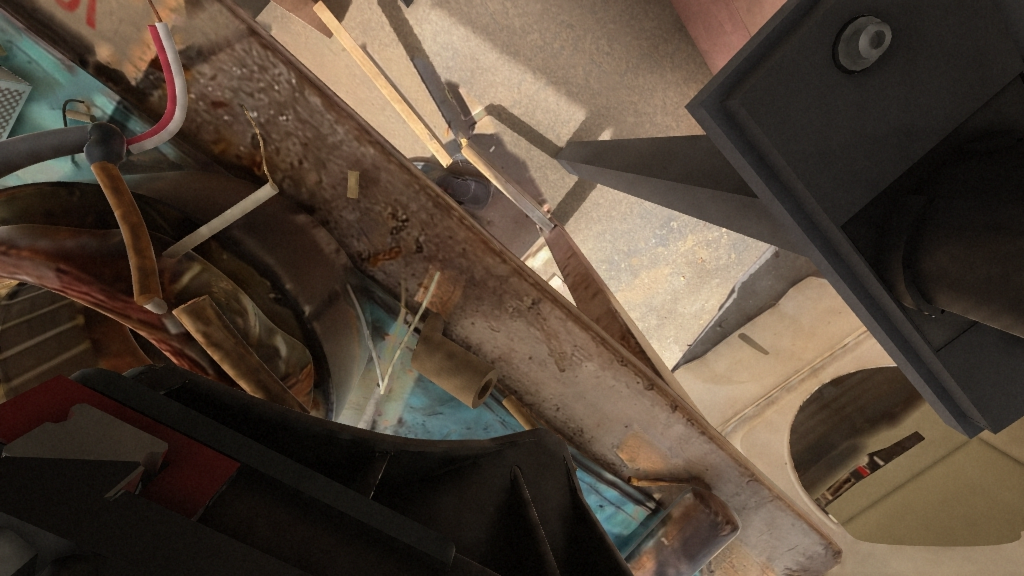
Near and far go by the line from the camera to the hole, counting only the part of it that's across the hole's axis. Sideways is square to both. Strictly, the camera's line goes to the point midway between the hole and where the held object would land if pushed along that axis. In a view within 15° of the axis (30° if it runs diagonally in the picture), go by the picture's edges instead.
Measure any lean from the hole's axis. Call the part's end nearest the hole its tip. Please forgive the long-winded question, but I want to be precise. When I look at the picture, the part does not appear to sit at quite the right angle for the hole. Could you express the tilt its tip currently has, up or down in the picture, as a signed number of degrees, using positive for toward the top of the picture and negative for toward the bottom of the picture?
+14.5°
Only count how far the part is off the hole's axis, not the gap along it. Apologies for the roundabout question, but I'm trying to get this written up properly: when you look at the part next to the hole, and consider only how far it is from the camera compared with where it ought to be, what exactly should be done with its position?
Move it closer to the camera
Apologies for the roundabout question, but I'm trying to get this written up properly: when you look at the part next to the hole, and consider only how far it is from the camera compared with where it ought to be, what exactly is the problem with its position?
It's too far from the camera
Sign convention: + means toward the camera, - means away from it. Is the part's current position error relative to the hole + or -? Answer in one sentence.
The error is -.
